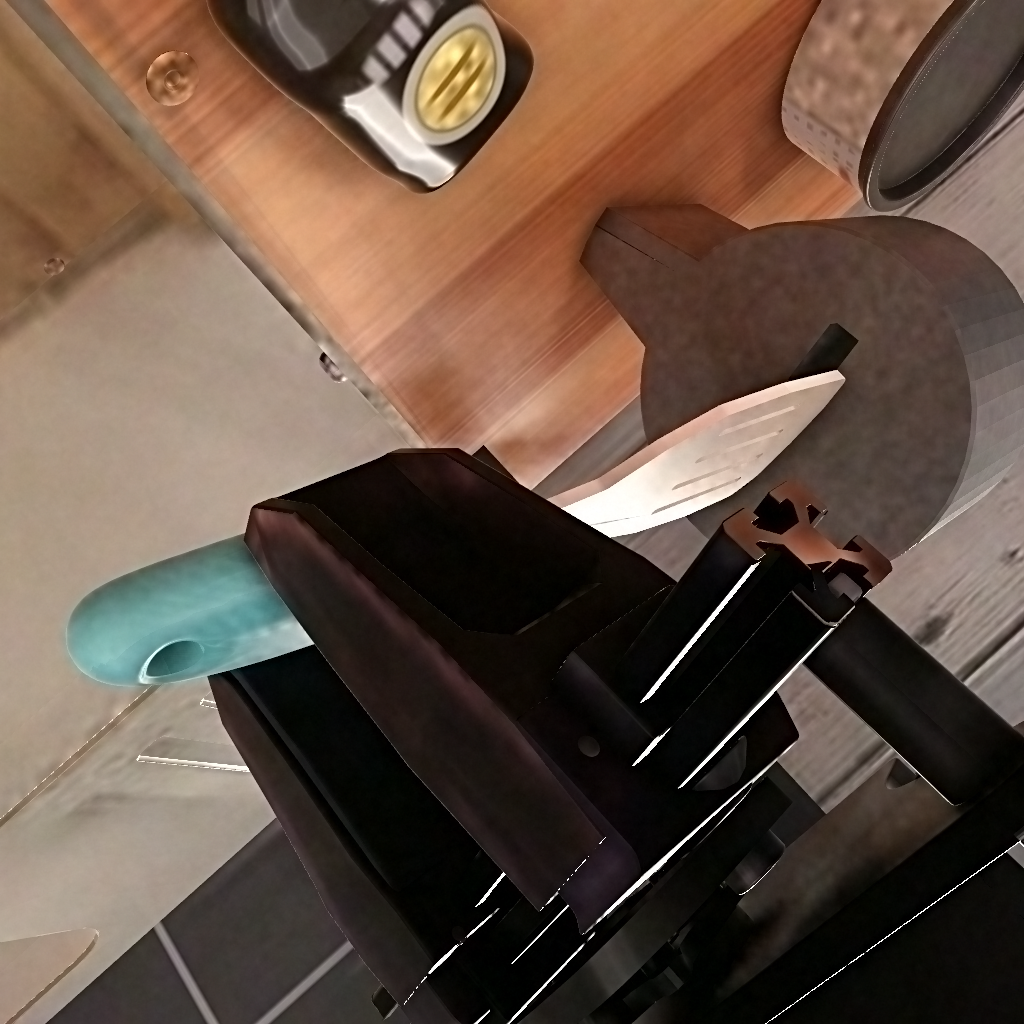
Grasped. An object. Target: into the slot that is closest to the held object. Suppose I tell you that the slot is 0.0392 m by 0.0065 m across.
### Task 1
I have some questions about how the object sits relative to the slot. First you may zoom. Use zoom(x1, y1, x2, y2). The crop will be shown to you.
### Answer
zoom(510, 130, 980, 600)
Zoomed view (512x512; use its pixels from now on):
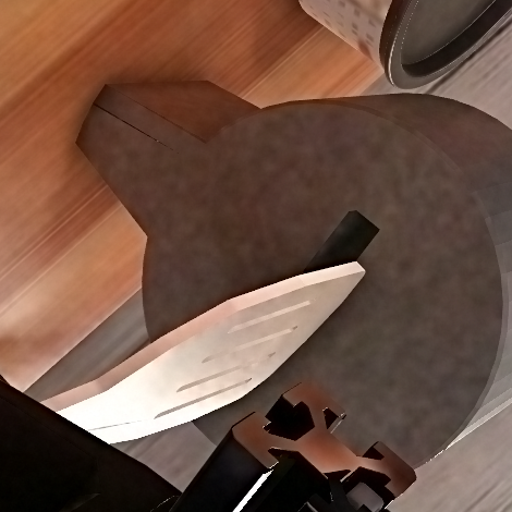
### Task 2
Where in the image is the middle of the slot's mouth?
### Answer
(300, 303)
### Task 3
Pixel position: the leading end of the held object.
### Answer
(309, 328)
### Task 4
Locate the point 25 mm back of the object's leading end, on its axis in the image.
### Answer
(234, 353)
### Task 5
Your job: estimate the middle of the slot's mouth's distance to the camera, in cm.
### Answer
19.7 cm
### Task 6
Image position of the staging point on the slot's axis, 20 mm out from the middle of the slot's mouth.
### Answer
(243, 323)
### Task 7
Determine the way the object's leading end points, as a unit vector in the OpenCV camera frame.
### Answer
[0.70, -0.22, 0.68]
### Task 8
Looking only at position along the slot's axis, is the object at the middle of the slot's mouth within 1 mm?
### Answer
Yes
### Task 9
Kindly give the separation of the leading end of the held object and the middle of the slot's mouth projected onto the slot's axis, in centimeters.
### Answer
0.05
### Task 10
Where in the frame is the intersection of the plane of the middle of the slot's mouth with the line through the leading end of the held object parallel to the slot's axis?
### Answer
(311, 327)
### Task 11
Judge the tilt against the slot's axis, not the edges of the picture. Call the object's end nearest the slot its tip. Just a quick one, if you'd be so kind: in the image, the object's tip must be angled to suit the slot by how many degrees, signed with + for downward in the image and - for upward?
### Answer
-1.6°
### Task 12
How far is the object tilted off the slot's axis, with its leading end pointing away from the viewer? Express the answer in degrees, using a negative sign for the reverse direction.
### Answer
-1.1
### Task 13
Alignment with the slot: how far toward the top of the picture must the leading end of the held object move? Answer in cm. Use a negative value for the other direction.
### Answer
0.48
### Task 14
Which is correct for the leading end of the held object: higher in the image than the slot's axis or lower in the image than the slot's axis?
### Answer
Lower
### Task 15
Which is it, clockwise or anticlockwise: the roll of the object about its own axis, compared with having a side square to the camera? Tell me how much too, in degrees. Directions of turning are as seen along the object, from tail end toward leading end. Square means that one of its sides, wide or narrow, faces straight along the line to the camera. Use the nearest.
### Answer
25.5° anticlockwise
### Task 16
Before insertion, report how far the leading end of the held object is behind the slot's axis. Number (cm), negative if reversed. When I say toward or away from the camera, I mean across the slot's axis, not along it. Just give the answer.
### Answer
-0.03
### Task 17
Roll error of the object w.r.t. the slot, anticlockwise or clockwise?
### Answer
Clockwise
